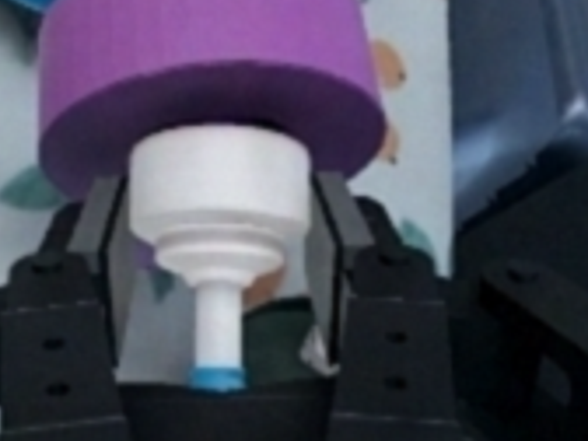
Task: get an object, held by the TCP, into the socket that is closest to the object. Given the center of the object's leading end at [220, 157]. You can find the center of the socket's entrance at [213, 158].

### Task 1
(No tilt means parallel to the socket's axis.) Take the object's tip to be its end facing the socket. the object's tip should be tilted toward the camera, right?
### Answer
no
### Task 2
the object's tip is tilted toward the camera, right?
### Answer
yes
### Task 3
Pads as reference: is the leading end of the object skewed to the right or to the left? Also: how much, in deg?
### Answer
2° right
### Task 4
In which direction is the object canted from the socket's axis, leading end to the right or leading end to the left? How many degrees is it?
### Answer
6° right
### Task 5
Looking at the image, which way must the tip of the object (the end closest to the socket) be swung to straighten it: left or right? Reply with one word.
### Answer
left
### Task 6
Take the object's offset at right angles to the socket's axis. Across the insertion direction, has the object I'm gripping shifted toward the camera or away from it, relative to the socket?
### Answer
It has shifted toward the camera.
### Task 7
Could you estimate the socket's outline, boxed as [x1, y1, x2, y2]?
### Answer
[125, 114, 302, 194]
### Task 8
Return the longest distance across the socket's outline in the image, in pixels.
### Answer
177
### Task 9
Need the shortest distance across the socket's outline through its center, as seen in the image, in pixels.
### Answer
78
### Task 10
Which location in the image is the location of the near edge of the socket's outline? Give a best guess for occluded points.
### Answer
[209, 115]
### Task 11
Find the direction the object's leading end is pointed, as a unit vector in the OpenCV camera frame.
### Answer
[0.02, -0.97, 0.23]
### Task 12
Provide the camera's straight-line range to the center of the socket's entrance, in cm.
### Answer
16.8 cm
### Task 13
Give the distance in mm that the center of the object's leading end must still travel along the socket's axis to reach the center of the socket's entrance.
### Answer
4.3 mm
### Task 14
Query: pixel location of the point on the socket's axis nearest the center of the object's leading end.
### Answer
[215, 177]
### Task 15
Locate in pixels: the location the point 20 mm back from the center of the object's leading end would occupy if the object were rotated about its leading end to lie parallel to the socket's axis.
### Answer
[229, 252]
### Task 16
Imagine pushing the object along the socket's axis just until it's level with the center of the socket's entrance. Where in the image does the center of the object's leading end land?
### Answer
[218, 137]
